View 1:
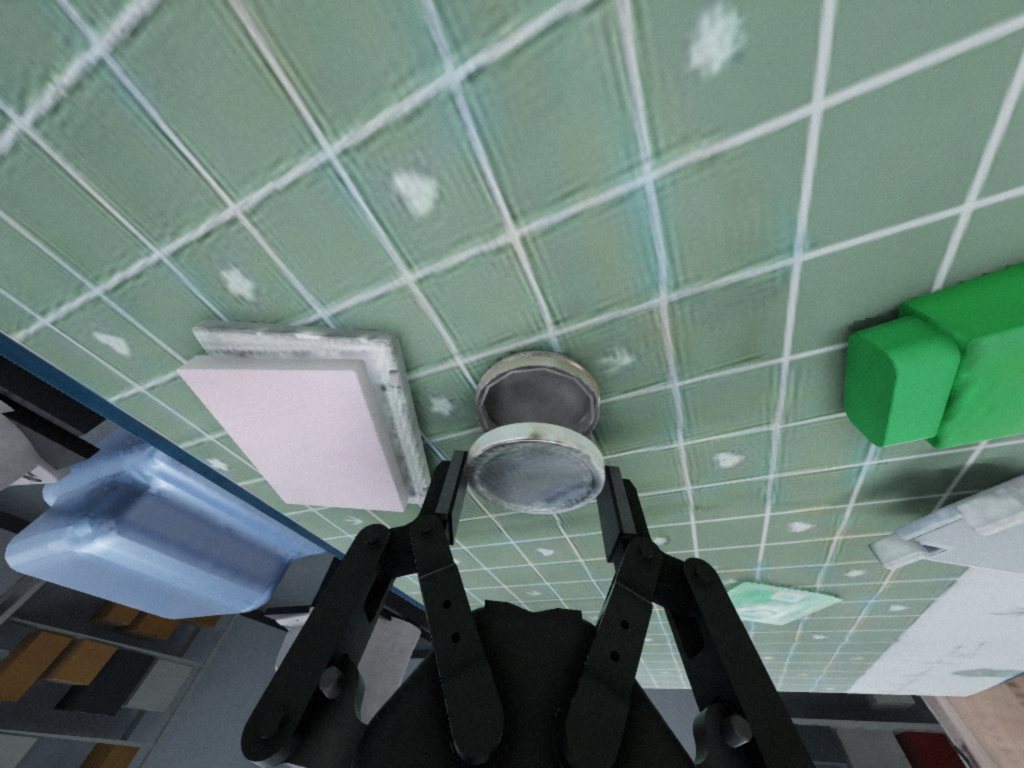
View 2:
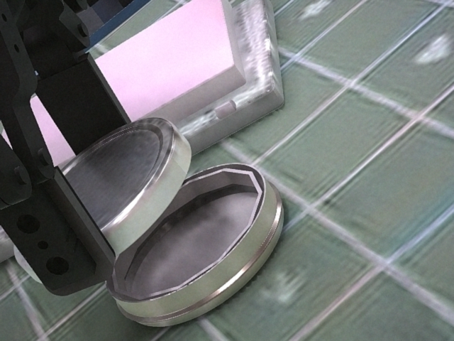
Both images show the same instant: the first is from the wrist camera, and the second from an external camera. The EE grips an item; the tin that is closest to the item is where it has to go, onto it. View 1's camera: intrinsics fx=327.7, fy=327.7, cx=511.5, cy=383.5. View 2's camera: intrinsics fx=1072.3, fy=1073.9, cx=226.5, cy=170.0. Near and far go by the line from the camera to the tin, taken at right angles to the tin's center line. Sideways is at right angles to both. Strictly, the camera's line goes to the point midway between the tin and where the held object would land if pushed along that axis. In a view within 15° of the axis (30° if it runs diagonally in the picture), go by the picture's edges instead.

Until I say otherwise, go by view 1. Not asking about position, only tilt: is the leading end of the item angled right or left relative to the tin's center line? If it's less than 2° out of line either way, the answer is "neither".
neither
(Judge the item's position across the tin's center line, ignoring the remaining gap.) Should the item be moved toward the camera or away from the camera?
toward the camera
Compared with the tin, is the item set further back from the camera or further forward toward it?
Further back
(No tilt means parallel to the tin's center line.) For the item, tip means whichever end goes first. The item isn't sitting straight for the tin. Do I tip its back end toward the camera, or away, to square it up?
Toward
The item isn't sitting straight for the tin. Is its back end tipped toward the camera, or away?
Away
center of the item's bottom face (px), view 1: (534, 466)
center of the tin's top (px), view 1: (536, 414)
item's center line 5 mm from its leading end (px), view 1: (534, 475)
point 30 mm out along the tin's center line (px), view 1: (534, 462)
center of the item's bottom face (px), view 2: (109, 206)
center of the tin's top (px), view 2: (183, 229)
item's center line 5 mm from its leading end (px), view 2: (99, 196)
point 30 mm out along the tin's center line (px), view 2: (131, 164)
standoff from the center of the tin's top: 21.1 mm
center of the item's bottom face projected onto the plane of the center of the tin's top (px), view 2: (145, 250)
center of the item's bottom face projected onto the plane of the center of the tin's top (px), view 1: (535, 434)
